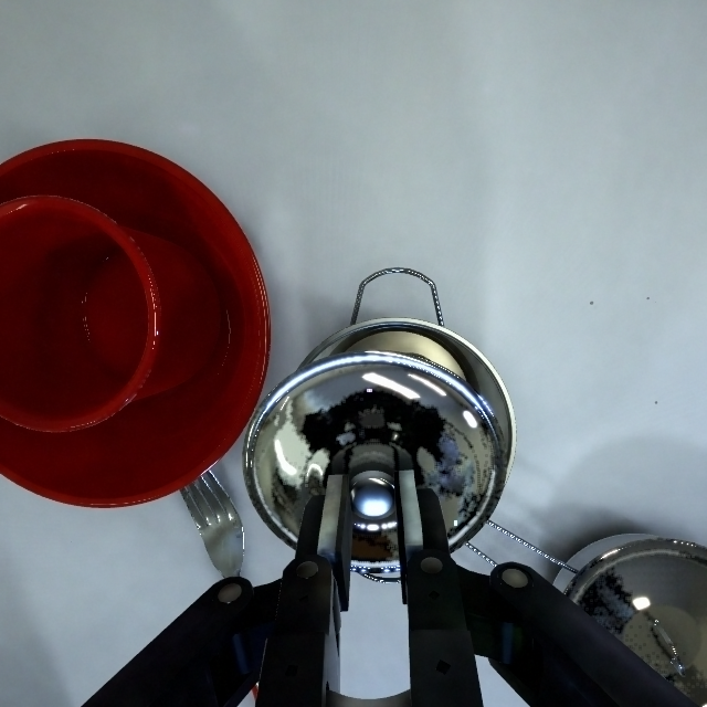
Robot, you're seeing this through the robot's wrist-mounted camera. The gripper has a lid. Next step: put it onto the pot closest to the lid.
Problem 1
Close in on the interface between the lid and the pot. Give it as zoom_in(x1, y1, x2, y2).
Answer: zoom_in(170, 277, 600, 707)
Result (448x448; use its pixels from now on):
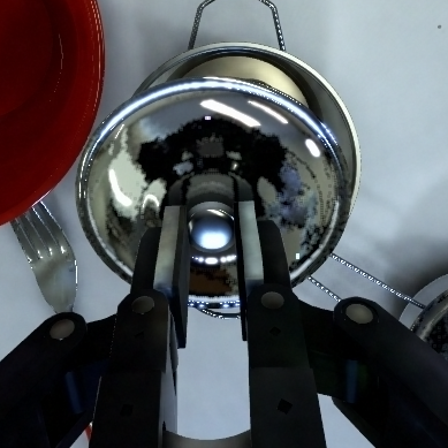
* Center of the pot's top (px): (234, 165)
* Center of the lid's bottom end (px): (211, 203)
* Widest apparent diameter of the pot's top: 249 px
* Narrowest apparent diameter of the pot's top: 241 px
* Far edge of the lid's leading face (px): (198, 307)
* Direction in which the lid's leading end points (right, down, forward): [0.04, -0.36, 0.93]
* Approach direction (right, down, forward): [0.09, -0.08, 0.99]
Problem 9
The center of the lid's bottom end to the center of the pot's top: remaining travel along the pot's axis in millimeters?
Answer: Unclear when looking along the axis: about 4 to 25 mm. A side view would settle it.
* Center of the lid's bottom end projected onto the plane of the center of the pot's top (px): (214, 185)
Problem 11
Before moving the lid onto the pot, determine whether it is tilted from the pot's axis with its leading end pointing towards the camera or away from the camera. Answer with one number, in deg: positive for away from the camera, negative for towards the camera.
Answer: -16
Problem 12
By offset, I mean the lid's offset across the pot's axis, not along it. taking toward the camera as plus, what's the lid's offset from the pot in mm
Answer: -8.7 mm
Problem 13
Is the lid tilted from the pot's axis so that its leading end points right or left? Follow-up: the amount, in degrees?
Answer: Left, 5°
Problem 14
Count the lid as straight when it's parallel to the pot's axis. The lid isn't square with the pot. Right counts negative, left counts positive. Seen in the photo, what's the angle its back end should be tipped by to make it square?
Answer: 5°
